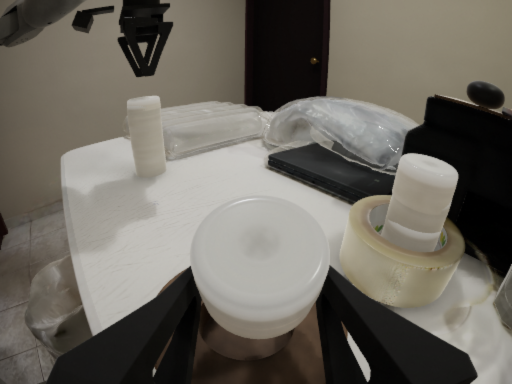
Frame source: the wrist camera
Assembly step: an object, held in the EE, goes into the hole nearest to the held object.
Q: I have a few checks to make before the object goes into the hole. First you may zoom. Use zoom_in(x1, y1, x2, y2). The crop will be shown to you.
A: zoom_in(150, 134, 400, 384)
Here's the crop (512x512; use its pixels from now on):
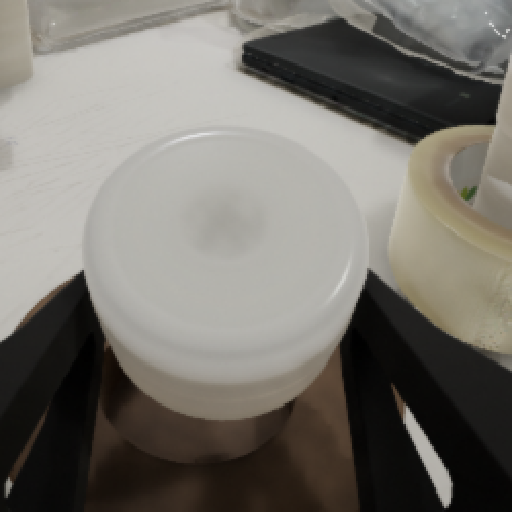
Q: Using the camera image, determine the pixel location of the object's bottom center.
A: (222, 306)
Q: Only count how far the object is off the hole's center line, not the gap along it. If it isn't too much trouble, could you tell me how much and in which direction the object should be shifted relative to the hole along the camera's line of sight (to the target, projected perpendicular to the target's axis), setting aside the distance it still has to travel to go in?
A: 3.9 mm away from the camera
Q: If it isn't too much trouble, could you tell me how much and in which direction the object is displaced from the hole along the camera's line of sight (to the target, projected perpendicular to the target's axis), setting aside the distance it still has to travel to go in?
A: 3.9 mm toward the camera
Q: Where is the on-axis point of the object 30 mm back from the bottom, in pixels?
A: (225, 236)
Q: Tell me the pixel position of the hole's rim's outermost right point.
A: (297, 375)
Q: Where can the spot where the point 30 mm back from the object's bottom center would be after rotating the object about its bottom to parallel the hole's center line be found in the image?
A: (226, 201)
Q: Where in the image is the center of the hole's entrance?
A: (197, 376)
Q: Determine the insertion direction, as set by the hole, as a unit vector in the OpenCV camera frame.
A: [-0.02, 0.89, 0.45]
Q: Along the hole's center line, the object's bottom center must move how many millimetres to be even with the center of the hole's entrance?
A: 33.3 mm
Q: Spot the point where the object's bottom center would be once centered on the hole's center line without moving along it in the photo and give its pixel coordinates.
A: (195, 294)
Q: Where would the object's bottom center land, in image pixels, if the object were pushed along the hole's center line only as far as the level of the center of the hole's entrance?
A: (219, 387)
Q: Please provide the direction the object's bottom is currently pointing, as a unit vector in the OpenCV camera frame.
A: [-0.01, 0.71, 0.70]
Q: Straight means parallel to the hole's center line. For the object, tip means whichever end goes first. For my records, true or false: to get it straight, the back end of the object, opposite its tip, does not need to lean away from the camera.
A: False
